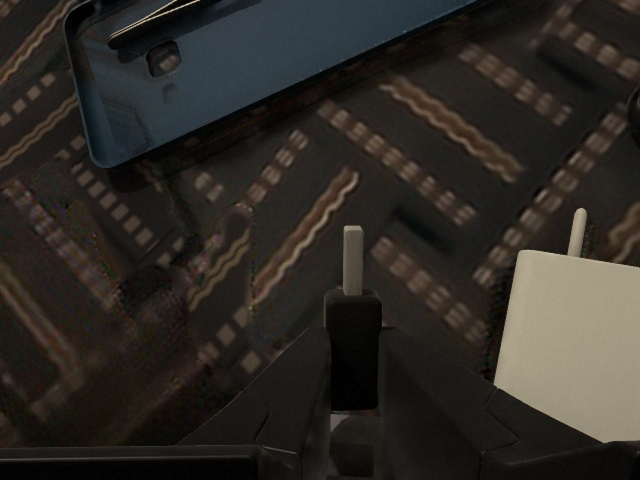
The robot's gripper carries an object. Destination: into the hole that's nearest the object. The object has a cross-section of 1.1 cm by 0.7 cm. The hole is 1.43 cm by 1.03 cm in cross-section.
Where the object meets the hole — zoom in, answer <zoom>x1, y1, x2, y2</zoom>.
<zoom>100, 90, 490, 480</zoom>
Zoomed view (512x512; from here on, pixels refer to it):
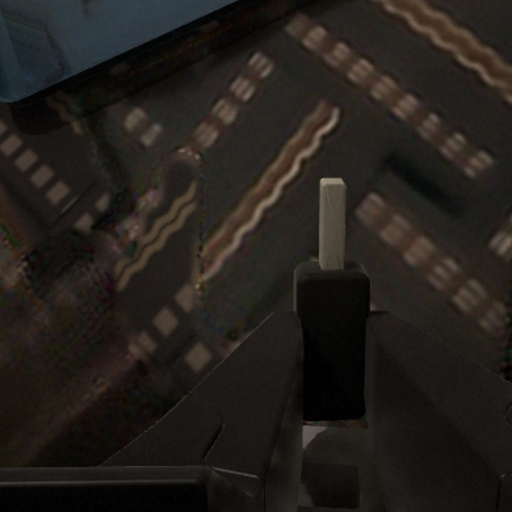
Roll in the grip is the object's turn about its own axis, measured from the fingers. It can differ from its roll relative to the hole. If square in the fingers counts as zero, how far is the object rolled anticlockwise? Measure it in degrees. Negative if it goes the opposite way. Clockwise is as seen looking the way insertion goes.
2
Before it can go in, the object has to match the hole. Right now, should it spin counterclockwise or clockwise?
clockwise
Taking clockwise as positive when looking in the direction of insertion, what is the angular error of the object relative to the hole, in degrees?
-8°
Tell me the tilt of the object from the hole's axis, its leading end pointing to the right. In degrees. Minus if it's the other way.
0
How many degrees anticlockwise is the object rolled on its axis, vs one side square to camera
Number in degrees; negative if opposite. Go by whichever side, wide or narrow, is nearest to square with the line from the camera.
7
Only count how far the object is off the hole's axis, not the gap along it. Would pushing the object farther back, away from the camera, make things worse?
Yes
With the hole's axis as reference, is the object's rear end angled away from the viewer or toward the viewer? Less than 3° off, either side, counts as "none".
none
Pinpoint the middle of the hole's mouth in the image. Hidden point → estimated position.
(312, 483)
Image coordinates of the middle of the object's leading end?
(329, 411)
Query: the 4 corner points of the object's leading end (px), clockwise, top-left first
(293, 401), (360, 399), (367, 422), (296, 424)
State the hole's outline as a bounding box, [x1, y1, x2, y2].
[258, 460, 362, 509]
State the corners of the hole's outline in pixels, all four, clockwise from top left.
(267, 460), (361, 465), (362, 509), (258, 503)
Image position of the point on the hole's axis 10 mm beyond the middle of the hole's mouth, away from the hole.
(313, 421)
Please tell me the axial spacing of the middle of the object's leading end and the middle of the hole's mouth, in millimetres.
6.2 mm
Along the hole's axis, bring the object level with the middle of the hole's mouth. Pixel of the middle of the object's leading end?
(328, 446)
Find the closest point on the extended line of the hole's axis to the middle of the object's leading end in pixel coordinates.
(312, 445)
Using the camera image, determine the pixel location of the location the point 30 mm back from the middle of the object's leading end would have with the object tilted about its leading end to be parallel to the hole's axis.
(333, 226)
